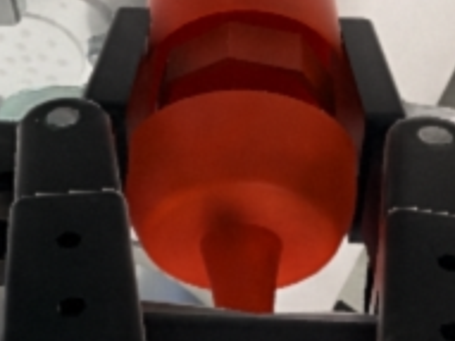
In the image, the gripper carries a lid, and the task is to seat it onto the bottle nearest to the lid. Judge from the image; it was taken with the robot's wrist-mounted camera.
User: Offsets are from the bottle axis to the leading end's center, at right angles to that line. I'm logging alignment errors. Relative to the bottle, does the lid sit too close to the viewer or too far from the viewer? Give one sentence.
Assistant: It sits too close to the viewer.
